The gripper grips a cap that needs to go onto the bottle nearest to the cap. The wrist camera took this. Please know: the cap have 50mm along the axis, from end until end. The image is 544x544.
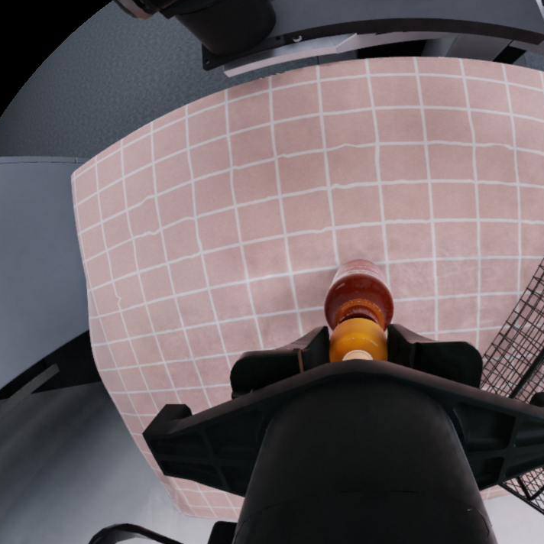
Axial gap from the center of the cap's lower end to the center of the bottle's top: 4 mm
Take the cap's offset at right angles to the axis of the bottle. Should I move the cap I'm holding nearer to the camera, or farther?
I should move it nearer.
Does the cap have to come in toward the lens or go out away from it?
in
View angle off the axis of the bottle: 21°
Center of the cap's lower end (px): [358, 344]
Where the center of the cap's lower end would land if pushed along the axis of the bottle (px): [358, 341]
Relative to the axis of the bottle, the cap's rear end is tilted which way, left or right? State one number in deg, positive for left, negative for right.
-1
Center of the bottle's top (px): [358, 334]
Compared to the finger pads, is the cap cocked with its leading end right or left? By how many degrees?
0°
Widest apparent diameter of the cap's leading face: 58 px
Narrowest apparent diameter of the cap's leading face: 52 px
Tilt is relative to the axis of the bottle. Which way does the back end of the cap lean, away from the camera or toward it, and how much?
Away from the camera, 3 degrees.
